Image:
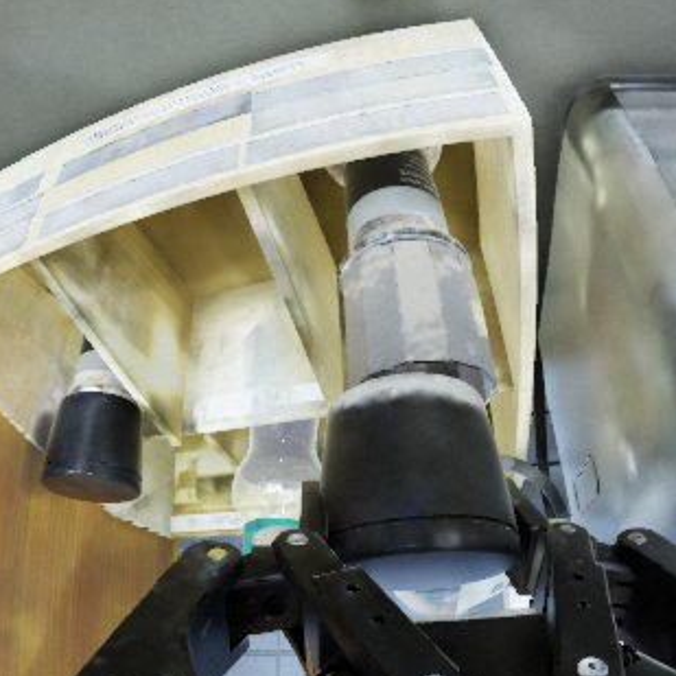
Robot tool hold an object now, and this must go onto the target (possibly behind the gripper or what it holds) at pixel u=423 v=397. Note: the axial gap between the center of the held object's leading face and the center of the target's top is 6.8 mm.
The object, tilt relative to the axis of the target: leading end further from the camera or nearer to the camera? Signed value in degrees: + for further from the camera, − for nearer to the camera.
3
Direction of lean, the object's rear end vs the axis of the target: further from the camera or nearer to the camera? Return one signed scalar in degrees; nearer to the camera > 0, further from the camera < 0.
3
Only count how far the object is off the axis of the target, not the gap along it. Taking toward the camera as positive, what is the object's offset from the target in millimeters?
3.6 mm
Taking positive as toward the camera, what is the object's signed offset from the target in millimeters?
+3.6 mm
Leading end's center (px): (405, 413)
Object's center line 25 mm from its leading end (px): (411, 487)
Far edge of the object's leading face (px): (410, 445)
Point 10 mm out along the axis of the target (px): (426, 425)
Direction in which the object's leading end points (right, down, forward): [0.02, -0.91, 0.42]
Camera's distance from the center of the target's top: 17.7 cm
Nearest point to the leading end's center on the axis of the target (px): (425, 416)
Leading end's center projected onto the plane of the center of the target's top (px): (403, 394)
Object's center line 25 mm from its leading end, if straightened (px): (412, 489)
